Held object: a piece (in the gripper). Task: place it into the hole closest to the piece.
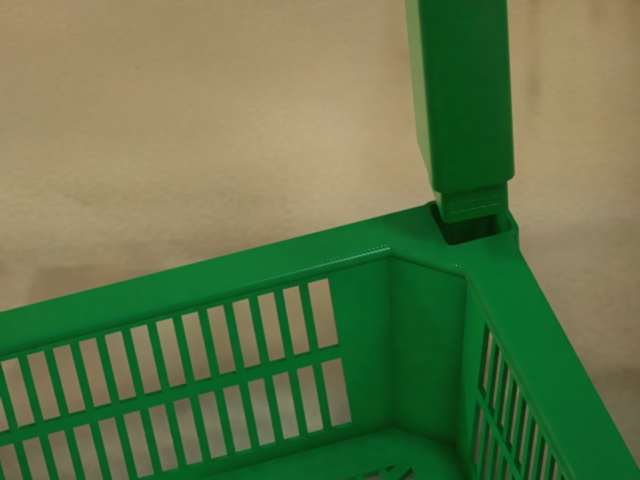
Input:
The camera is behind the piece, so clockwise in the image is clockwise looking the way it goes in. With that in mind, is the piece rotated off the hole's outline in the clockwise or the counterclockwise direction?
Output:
It's rotated off in the clockwise direction.

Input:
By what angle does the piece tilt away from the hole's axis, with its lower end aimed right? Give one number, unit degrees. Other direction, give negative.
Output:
0

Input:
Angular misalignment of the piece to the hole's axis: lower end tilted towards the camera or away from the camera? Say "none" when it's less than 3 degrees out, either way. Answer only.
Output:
away

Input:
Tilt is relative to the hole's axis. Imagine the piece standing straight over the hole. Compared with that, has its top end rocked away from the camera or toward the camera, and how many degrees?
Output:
Toward the camera, 4 degrees.

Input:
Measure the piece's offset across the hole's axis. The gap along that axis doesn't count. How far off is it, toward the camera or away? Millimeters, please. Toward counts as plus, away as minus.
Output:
+2.9 mm

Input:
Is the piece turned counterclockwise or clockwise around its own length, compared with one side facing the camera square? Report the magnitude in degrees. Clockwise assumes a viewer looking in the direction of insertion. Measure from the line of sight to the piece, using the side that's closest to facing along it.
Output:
counterclockwise, 11 degrees
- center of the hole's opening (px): [470, 217]
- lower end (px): [469, 195]
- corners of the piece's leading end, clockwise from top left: [428, 180], [493, 167], [510, 211], [444, 224]
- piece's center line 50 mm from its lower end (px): [457, 26]
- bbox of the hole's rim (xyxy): [427, 189, 514, 246]
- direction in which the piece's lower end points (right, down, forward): [0.10, 0.72, 0.69]
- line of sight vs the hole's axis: 50 degrees
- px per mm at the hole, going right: 4.3
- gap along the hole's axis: 8.8 mm
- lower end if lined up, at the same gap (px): [468, 188]
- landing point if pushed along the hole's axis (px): [471, 225]
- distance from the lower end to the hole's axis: 2.9 mm
